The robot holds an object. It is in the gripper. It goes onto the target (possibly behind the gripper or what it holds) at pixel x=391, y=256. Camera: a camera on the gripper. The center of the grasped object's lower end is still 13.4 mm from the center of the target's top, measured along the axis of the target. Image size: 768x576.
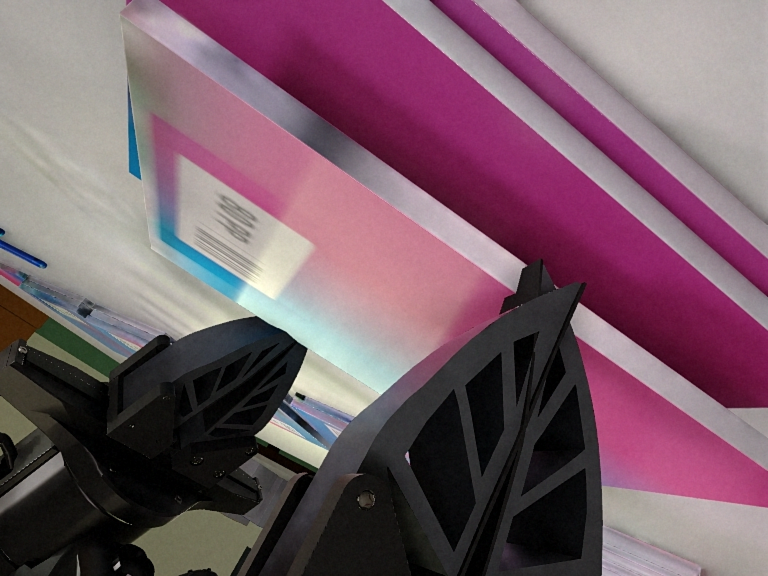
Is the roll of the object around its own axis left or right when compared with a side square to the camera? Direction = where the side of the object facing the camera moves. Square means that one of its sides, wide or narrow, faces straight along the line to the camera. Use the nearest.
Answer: Right

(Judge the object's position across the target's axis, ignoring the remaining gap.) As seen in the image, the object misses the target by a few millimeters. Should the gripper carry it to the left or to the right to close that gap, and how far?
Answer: To the left, 16.1 mm

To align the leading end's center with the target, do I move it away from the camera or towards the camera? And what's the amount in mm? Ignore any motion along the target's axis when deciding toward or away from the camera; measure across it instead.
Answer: 14.7 mm towards

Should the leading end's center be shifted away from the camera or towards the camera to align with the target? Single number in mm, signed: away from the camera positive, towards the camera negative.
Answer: -14.7

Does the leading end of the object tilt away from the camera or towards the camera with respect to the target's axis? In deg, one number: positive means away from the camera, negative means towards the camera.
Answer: -1

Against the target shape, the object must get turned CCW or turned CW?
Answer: CW

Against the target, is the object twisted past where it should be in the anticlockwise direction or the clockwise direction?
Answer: anticlockwise
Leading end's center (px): (406, 327)
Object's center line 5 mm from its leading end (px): (399, 339)
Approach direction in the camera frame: [0.46, -0.80, 0.38]
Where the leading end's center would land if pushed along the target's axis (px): (423, 295)
